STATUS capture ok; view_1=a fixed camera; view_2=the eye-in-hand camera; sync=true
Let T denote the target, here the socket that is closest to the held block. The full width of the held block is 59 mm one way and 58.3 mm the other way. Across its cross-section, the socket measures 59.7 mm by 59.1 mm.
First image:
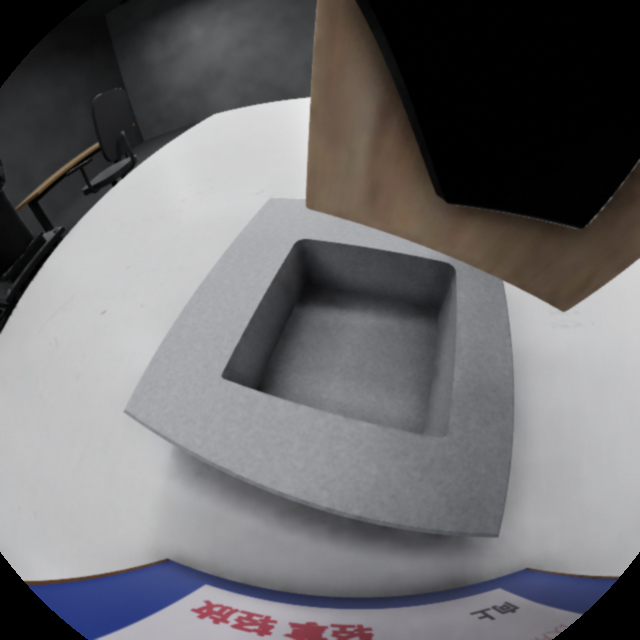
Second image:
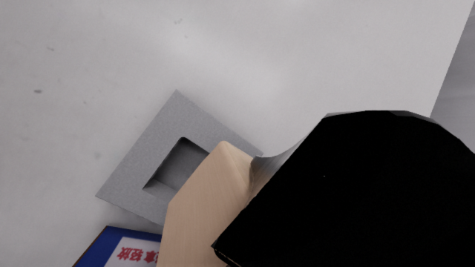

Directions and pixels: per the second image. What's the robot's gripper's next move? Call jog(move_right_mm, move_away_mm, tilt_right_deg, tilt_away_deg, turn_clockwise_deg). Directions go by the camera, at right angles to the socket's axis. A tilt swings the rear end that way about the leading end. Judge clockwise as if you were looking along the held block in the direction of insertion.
jog(-30.0, 5.0, -4, -15, -1)

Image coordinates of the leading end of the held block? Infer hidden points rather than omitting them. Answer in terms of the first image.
[456, 177]

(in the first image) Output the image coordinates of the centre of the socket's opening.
[356, 312]

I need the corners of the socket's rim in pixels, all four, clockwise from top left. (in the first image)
[297, 237], [455, 264], [446, 438], [219, 377]

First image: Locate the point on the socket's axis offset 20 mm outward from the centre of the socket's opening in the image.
[357, 260]

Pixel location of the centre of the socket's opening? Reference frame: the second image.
[190, 178]

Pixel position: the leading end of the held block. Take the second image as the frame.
[227, 187]

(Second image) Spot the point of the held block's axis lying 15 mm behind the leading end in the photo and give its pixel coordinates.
[232, 202]

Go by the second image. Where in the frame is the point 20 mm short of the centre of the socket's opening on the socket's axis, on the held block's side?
[187, 188]

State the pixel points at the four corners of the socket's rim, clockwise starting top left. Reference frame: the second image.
[182, 135], [233, 168], [198, 217], [141, 189]

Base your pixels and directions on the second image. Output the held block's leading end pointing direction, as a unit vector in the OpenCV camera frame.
[-0.30, -0.34, 0.89]

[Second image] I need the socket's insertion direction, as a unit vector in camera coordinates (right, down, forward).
[-0.23, -0.09, 0.97]

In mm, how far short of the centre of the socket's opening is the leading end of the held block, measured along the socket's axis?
35.2 mm

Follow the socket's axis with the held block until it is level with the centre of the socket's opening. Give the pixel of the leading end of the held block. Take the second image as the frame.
[221, 170]

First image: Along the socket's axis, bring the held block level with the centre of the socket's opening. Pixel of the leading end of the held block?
[432, 274]
